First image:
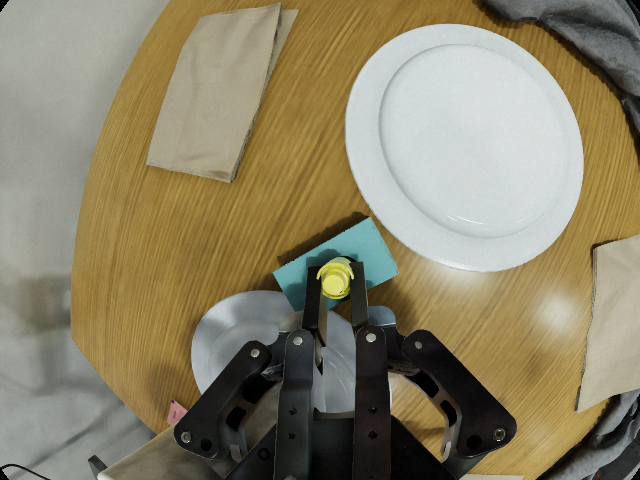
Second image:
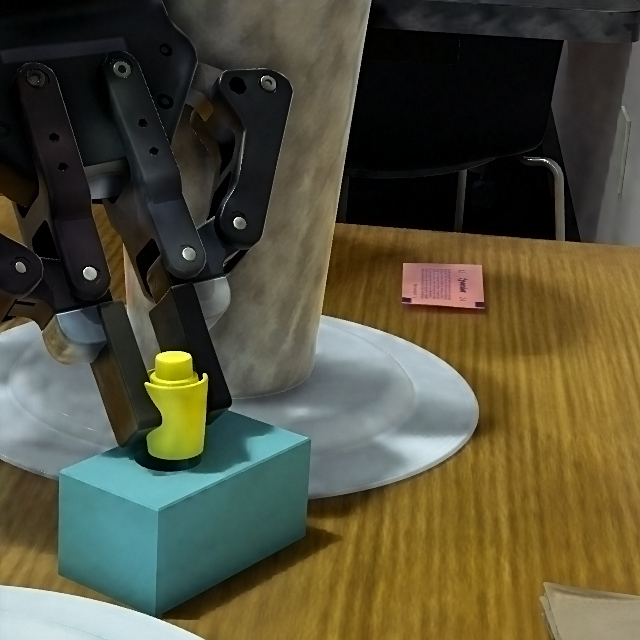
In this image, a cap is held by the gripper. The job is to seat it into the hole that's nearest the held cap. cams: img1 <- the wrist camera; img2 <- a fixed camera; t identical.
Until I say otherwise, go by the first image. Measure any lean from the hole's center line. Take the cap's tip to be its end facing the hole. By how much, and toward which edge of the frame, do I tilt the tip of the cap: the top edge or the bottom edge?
2° toward the bottom edge

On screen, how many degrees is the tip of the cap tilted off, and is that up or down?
2°, up

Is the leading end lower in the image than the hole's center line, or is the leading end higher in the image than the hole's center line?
higher

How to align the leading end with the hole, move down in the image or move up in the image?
down

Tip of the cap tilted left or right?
Left

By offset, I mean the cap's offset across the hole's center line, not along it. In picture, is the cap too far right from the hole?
No
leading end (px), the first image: (340, 270)
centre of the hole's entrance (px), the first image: (344, 272)
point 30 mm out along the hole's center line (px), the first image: (334, 285)
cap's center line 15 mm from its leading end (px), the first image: (336, 277)
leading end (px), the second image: (175, 449)
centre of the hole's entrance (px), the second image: (167, 457)
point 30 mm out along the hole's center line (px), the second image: (171, 355)
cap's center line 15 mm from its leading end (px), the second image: (174, 398)
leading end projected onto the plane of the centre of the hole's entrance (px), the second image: (175, 459)
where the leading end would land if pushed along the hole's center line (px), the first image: (341, 269)

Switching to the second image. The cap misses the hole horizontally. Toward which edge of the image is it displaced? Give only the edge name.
right
